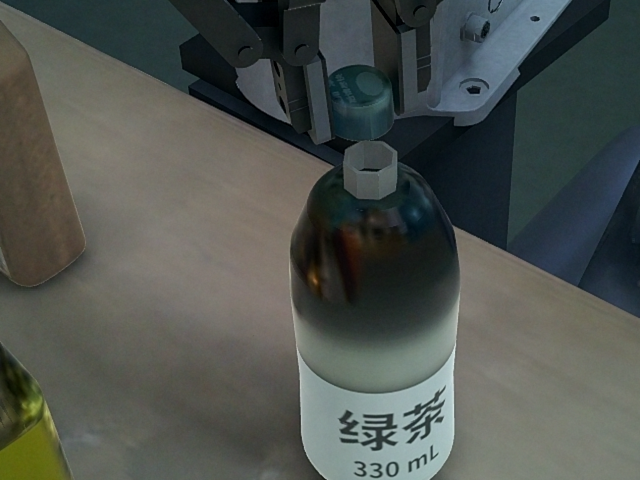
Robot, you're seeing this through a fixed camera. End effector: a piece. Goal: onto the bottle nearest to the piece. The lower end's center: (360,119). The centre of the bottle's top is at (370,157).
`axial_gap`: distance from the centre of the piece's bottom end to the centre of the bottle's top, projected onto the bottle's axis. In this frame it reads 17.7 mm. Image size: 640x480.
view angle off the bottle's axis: 50.6 degrees
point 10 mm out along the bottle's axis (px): (369,135)
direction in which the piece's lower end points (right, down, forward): [0.09, 0.70, 0.70]
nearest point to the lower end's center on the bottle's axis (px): (369,117)
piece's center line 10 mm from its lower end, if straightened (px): (360,96)
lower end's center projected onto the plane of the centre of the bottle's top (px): (362,159)
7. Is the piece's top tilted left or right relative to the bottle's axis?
left
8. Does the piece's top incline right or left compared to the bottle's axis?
left
